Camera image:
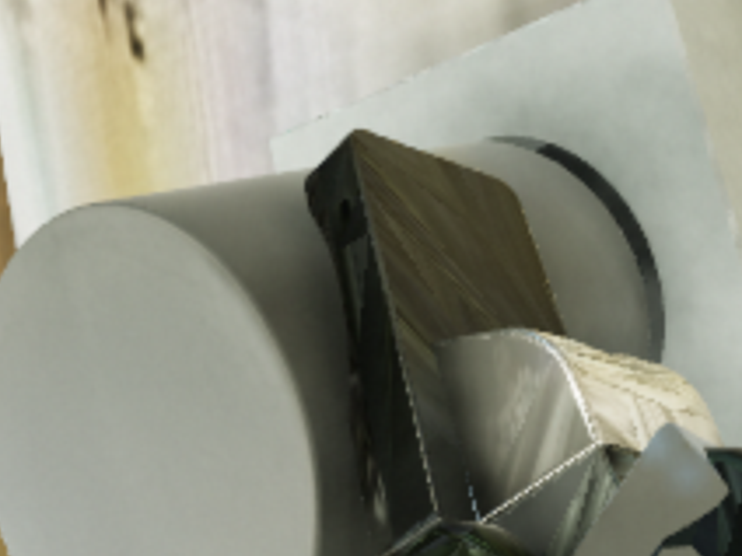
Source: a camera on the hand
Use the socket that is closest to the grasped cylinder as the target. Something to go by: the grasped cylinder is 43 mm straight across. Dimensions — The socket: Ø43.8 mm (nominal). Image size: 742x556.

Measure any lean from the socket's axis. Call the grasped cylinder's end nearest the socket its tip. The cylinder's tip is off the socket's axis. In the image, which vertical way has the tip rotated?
Up
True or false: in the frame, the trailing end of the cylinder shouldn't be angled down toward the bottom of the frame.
True
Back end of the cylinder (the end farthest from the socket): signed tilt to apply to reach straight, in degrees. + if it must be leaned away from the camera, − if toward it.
4°
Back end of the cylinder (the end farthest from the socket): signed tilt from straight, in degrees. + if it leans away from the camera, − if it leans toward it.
-4°
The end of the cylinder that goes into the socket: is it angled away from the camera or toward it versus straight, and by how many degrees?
Away from the camera, 4°
